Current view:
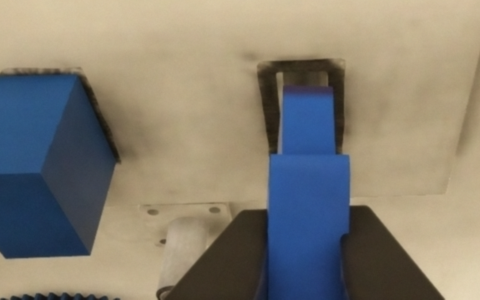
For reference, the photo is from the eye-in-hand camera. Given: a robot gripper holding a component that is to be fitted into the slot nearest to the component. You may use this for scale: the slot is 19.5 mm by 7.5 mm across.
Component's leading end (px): (303, 117)
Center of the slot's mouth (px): (304, 115)
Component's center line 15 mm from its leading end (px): (303, 225)
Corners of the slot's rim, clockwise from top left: (274, 72), (328, 70), (329, 151), (283, 153)
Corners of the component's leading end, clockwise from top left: (282, 85), (333, 86), (319, 144), (277, 143)
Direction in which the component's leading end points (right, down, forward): [-0.05, -0.83, 0.56]
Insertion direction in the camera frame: [-0.05, -0.69, 0.72]
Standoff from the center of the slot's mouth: 4.2 mm
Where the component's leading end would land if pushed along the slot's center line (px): (303, 94)

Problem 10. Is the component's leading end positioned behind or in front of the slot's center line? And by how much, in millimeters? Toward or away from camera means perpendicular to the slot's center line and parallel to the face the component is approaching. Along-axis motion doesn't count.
4.7 mm in front

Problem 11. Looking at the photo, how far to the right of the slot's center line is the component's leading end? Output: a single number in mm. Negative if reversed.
-0.2

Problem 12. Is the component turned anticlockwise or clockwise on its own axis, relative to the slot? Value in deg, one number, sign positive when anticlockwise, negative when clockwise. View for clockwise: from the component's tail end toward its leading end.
-6

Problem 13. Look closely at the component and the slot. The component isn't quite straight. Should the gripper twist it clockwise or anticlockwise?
anticlockwise

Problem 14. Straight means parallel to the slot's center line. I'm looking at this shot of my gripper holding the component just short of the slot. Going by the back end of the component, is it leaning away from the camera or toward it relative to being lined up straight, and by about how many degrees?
Away from the camera, 12°

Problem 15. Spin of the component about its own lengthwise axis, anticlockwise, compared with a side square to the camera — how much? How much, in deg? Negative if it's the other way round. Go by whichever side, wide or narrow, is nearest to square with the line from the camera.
-4

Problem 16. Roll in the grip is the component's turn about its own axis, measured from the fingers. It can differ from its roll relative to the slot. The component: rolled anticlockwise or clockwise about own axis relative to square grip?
Clockwise

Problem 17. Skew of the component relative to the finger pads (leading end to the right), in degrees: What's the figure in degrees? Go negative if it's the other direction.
0

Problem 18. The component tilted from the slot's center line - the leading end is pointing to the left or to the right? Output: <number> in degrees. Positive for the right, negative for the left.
-1
